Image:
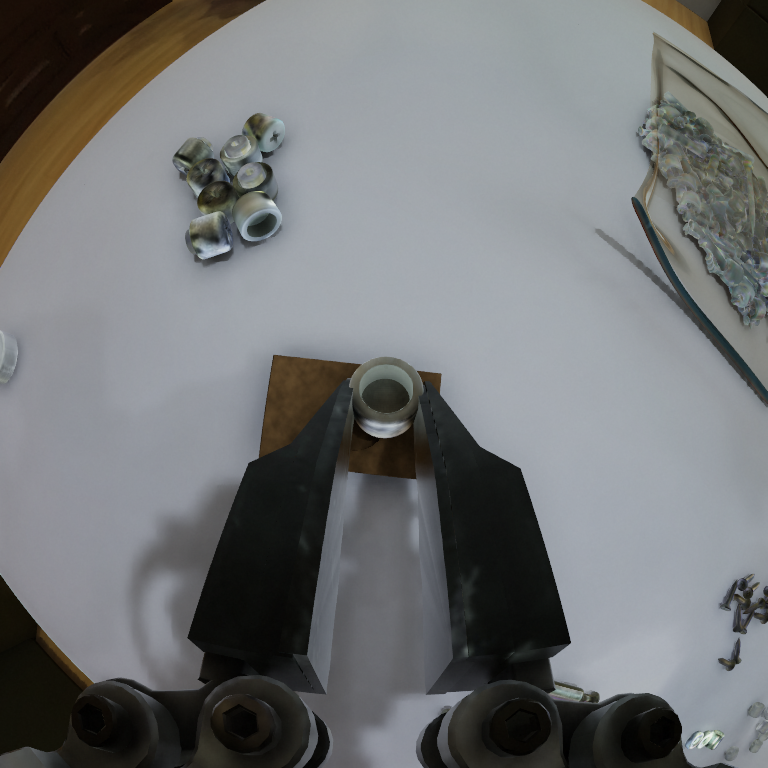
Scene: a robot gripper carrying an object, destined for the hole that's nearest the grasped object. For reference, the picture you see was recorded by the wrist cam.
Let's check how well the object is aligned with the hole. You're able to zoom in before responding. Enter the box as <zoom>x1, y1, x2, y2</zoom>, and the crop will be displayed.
<zoom>280, 300, 470, 490</zoom>
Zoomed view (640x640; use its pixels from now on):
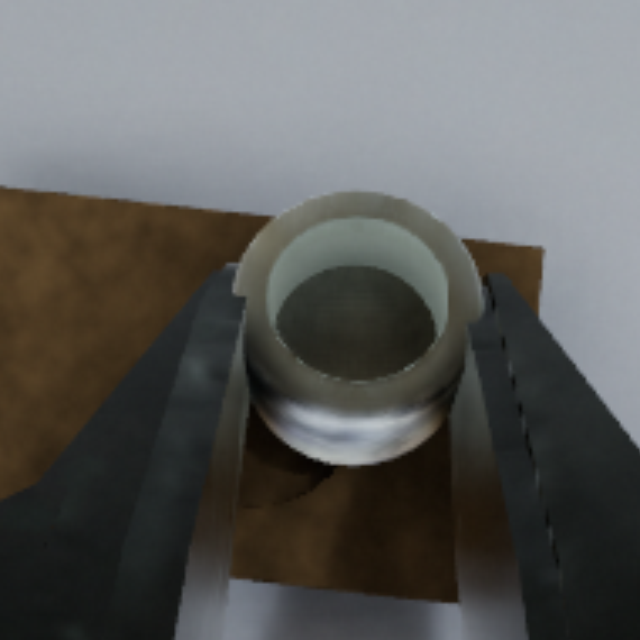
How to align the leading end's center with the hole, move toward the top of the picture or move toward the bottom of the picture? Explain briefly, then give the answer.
Leading end at [352, 370], hole at [251, 396]
Gap along the axis ≈ 6.2 mm
Pushed straight in, it lands at [352, 377]
Its miss has a component of 19.6 px toward the top of the picture
Scale that way ≈ 13.82 px/mm
Offset = 19.6 / 13.82 = 1.4 mm
=> down
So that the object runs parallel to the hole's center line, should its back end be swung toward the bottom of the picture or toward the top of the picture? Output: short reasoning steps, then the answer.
Leading end at [352, 370]
10 mm back along its center line: [357, 308]
If it were straight, that would be at [354, 356]
The difference has a component of 49.2 px toward the top of the picture
At about 16.64 px/mm, that's 49.2 / 16.64 = 3.0 mm
Its back end leans asin(3.0 / 10) = 17° that way, so its leading end points toward the bottom of the picture
=> down
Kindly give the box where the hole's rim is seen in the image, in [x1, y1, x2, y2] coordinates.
[142, 287, 362, 507]
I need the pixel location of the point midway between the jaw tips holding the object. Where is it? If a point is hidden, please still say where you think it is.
[356, 290]
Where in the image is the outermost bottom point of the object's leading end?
[353, 472]
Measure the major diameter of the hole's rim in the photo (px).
221 px
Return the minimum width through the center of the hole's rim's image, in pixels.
218 px
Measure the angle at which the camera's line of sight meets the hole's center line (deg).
5°
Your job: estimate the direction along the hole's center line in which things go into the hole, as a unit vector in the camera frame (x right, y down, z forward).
[-0.01, 0.15, 0.99]
